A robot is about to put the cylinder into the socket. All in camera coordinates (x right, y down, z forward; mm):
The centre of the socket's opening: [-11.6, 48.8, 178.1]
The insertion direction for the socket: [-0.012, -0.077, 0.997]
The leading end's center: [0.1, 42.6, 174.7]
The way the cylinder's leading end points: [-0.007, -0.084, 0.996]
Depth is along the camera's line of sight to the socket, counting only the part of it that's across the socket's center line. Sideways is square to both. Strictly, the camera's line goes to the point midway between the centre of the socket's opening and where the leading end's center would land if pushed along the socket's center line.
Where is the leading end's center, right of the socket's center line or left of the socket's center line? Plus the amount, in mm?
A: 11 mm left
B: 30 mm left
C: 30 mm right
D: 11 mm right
D
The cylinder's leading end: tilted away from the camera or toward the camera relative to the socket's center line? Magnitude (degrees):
0°
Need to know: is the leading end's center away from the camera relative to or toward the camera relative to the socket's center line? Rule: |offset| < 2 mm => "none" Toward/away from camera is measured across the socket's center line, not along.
Toward
